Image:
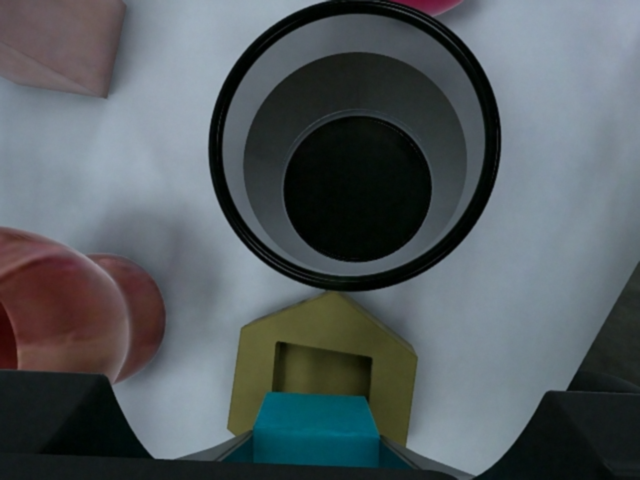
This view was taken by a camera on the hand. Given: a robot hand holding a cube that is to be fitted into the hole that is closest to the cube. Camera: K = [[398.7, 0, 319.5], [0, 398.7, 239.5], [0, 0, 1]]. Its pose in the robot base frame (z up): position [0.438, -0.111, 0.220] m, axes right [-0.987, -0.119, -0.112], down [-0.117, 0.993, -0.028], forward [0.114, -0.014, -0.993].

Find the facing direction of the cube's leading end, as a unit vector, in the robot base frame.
[0.15, 0.04, -0.99]

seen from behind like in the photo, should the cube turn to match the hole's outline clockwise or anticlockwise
clockwise

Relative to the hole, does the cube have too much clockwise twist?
No.

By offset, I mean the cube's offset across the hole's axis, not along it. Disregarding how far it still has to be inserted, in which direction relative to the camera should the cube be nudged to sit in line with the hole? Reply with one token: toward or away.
toward

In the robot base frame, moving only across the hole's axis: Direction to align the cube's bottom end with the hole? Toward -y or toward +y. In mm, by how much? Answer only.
12.2 mm -y

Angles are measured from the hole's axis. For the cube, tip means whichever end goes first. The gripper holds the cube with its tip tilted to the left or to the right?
The tip is tilted to the left.

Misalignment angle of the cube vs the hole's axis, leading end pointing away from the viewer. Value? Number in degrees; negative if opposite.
4

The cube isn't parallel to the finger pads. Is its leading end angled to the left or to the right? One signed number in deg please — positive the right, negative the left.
-2

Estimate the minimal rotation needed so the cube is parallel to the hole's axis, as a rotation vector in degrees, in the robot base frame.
[-2, 8, 0]
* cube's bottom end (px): (315, 439)
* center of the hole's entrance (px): (319, 394)
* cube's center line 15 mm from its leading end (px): (316, 456)
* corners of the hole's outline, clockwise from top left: (276, 340), (377, 357), (364, 449), (264, 429)
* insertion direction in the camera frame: [0.11, 0.03, 0.99]
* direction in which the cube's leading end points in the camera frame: [-0.04, 0.05, 1.00]
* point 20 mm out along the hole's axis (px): (314, 410)
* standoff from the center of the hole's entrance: 20.1 mm
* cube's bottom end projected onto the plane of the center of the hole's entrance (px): (320, 419)
